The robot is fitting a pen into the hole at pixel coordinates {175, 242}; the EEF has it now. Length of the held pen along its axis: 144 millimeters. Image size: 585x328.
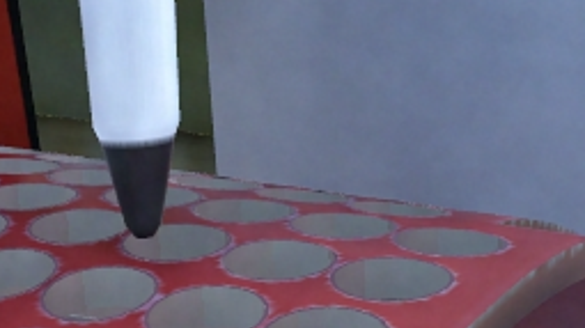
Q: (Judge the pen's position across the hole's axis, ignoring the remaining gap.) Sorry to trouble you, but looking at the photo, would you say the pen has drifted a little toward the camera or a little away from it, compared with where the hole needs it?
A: toward
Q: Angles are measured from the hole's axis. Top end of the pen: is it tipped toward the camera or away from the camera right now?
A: away
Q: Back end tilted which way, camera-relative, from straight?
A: Away from the camera.
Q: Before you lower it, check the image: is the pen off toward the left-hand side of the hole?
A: Yes
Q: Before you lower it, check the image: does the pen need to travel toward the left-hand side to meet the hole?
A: No
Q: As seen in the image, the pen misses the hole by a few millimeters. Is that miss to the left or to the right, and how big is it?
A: To the left, 3.6 mm
